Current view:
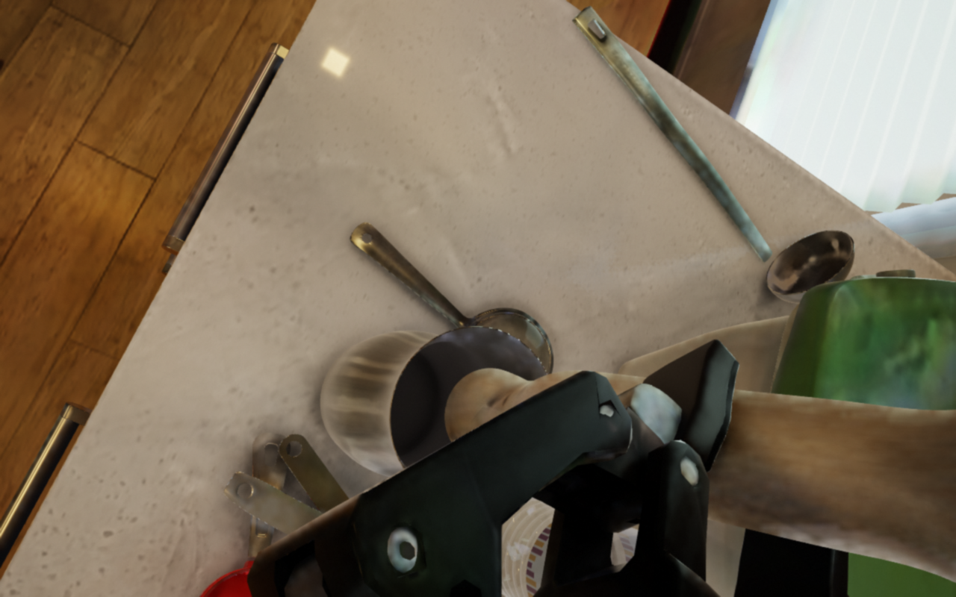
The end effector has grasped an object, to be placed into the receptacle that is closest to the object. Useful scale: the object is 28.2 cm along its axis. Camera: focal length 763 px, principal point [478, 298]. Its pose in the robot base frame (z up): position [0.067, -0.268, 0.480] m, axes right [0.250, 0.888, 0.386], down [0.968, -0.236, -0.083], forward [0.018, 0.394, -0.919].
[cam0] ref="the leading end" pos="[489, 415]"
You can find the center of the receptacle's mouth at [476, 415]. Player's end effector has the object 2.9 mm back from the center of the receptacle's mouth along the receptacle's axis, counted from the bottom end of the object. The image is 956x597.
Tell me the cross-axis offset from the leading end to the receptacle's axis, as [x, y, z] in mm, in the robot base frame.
[-1.5, -4.7, 0.0]
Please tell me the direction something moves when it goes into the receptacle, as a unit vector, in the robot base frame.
[0.00, 0.00, -1.00]
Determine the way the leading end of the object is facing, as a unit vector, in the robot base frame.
[0.03, 0.10, -0.99]
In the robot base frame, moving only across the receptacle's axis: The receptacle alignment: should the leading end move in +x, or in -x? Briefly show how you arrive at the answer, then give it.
Move down in the image ≈ 0.6 mm, along [0.91, -0.42, 0.00]
Move away from the camera ≈ -4.9 mm, along [0.42, 0.91, 0.00]
x: 0.6 × 0.91 + -4.9 × 0.42 = -1.5 mm
=> -x
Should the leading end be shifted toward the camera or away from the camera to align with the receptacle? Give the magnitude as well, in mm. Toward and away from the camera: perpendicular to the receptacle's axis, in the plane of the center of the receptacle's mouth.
4.9 mm toward
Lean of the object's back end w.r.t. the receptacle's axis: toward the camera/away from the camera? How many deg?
6 deg toward
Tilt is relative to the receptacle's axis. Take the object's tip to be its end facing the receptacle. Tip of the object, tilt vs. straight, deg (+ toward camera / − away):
-6°
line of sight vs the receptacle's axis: 23 deg
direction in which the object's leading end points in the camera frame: [-0.29, 0.09, 0.95]
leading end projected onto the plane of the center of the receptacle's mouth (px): [486, 415]
